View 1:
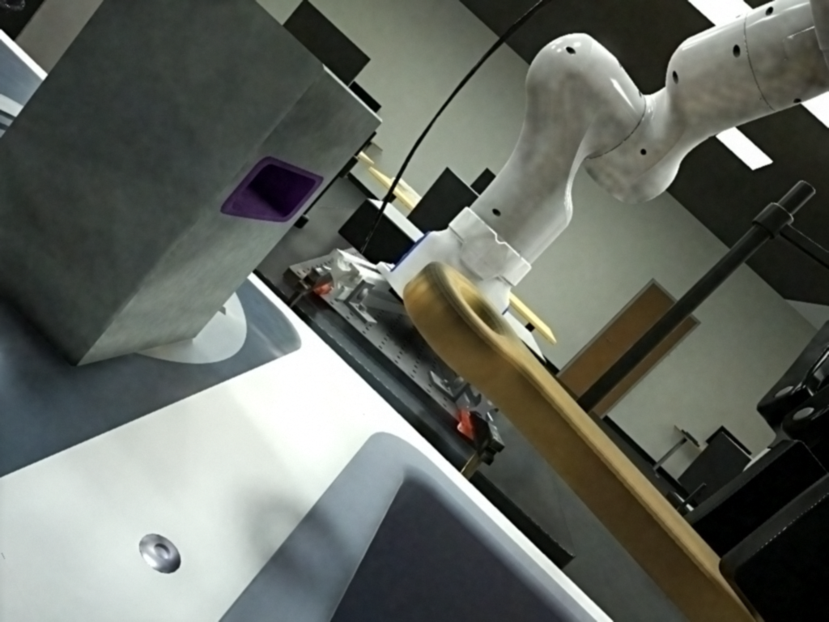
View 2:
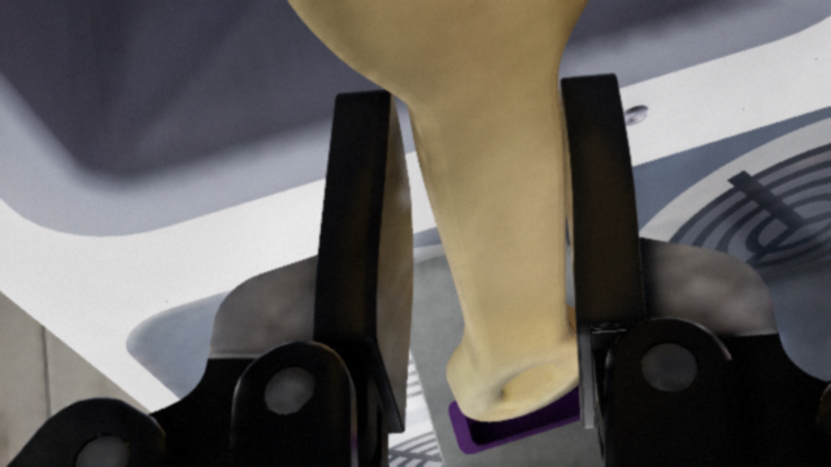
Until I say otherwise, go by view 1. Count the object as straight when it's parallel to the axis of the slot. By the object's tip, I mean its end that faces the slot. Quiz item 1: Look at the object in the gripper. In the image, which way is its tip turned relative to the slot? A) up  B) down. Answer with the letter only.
A
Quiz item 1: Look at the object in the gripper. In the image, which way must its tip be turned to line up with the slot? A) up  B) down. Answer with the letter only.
B
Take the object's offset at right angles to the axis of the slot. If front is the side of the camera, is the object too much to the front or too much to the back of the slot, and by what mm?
Too much to the back, 1 mm.
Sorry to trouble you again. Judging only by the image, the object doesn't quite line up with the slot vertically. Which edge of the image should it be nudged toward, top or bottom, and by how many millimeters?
Bottom, 8 mm
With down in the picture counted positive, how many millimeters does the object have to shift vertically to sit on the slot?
8 mm
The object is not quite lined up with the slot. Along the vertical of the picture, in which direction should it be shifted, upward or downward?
Downward
